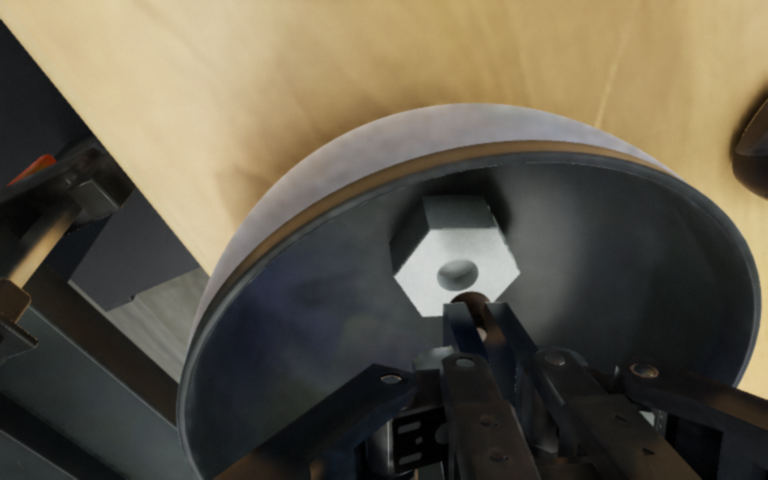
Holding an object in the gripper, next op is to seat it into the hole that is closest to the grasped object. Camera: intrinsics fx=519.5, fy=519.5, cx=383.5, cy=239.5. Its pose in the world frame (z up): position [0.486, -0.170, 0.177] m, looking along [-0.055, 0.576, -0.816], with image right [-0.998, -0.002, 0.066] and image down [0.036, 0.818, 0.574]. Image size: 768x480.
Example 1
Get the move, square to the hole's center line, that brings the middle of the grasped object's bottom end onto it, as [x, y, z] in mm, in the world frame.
[-0.5, 3.6, 0.0]
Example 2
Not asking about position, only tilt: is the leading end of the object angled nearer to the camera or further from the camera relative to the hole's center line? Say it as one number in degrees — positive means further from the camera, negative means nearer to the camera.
6
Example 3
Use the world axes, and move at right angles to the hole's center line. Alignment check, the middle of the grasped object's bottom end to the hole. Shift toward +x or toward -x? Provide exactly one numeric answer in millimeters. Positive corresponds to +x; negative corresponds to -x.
-0.5
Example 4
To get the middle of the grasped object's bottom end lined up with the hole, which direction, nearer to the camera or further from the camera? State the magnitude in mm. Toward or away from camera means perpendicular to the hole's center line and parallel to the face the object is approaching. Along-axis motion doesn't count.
3.6 mm further
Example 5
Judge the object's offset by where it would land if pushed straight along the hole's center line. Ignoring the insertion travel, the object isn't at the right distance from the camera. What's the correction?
Move it farther from the camera.
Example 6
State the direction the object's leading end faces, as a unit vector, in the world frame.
[-0.04, 0.09, -1.00]
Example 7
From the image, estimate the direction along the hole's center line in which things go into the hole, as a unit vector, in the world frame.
[0.00, 0.00, -1.00]
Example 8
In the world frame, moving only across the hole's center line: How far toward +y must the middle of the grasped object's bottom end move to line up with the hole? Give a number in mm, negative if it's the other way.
3.6
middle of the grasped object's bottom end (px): [469, 308]
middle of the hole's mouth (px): [457, 275]
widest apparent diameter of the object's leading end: 45 px
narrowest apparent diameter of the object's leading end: 35 px
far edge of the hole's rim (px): [462, 290]
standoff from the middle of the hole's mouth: 22.5 mm
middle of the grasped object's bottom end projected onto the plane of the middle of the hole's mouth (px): [457, 268]
